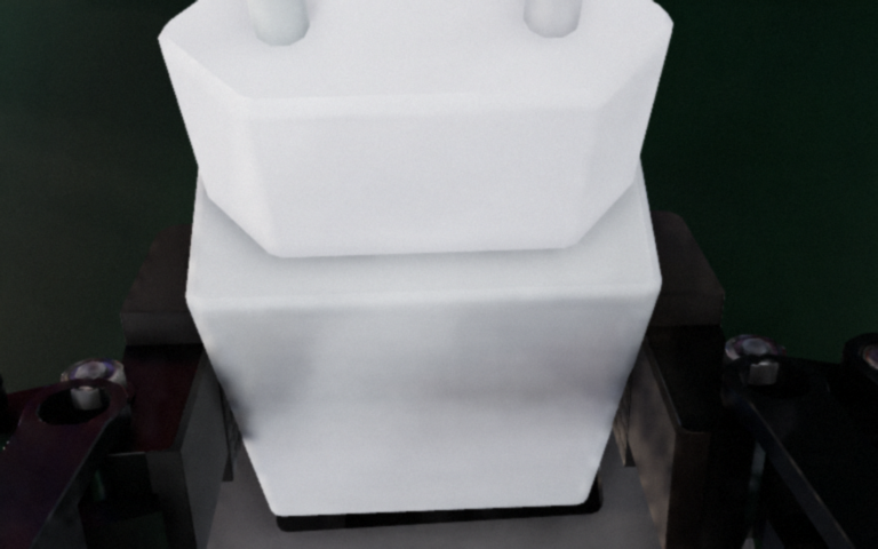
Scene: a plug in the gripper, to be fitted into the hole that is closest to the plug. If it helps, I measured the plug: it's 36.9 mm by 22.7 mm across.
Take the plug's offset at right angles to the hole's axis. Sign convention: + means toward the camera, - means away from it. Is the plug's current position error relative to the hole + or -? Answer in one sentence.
The error is +.
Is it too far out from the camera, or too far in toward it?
Too far in toward the camera, 1.6 mm.
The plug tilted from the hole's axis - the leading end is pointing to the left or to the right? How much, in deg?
Left, 8°
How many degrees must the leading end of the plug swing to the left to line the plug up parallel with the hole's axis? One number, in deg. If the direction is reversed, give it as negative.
-8
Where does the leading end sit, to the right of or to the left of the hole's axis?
Left
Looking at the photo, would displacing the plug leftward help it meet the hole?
No
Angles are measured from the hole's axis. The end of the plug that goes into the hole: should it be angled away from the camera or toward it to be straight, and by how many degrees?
Toward the camera, 3°
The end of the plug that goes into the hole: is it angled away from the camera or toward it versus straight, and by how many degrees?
Away from the camera, 3°
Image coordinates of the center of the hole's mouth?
[435, 424]
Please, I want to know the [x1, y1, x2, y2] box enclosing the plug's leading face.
[270, 334, 589, 519]
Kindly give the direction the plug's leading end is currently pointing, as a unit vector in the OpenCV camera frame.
[0.00, 0.53, 0.85]
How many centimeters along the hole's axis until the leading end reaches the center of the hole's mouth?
0.47 cm
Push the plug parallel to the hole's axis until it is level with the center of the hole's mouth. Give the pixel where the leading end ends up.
[432, 437]
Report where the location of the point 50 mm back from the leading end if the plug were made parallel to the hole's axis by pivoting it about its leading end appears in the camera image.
[329, 170]
